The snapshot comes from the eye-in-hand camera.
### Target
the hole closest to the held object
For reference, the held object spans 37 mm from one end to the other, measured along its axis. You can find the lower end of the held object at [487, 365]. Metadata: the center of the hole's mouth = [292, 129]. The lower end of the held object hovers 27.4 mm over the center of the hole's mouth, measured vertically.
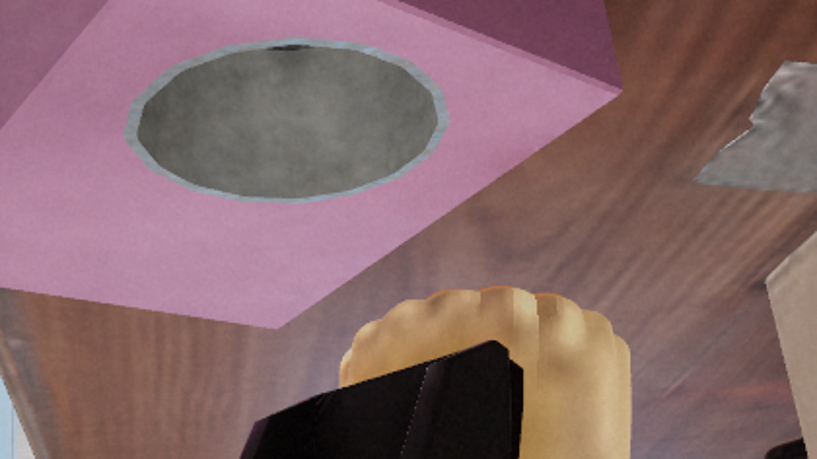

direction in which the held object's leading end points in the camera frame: [-0.06, -0.75, 0.66]
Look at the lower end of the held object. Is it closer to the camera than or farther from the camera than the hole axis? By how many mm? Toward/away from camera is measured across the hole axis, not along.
farther, 8.0 mm
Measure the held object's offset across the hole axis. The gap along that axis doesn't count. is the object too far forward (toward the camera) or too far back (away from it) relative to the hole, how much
too far back, 8.0 mm
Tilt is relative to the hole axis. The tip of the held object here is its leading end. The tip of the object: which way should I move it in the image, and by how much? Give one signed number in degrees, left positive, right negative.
7°
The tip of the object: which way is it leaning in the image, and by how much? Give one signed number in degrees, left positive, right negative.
-7°
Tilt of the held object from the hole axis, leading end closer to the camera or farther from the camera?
farther
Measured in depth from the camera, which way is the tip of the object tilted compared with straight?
Away from the camera
